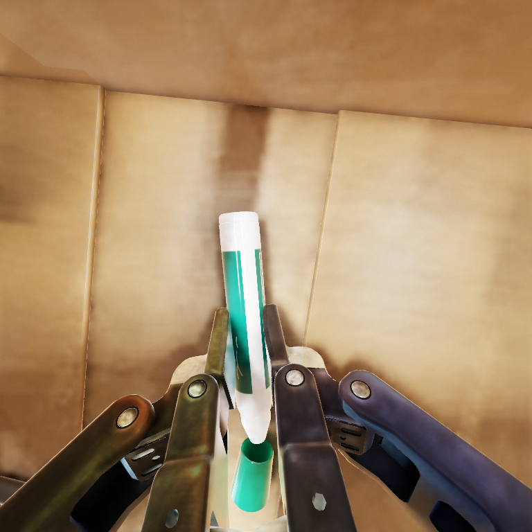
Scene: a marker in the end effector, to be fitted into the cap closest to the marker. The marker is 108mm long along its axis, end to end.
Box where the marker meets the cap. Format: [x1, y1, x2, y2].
[200, 340, 350, 490]
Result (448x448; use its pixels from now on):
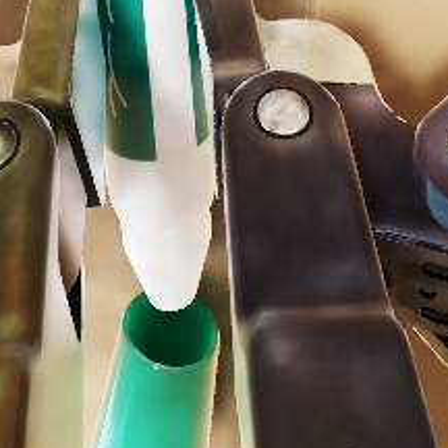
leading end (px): (172, 290)
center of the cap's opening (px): (170, 326)
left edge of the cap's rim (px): (126, 315)
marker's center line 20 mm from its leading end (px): (162, 176)
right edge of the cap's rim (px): (215, 336)
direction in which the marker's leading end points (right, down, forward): [0.08, 0.99, 0.10]
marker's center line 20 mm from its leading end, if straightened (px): (191, 176)
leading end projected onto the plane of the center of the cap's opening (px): (167, 317)
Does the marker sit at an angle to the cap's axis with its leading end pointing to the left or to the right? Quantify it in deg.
right, 14°
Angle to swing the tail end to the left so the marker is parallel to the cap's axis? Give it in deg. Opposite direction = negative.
-14
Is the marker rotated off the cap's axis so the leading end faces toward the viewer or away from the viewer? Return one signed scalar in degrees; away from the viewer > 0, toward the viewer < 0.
2
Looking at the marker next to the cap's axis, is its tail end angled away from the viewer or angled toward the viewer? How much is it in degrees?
toward, 2°
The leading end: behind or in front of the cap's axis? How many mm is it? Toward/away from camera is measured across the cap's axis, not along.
behind, 1.5 mm
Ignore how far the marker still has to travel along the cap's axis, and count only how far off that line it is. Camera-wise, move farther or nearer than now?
Nearer
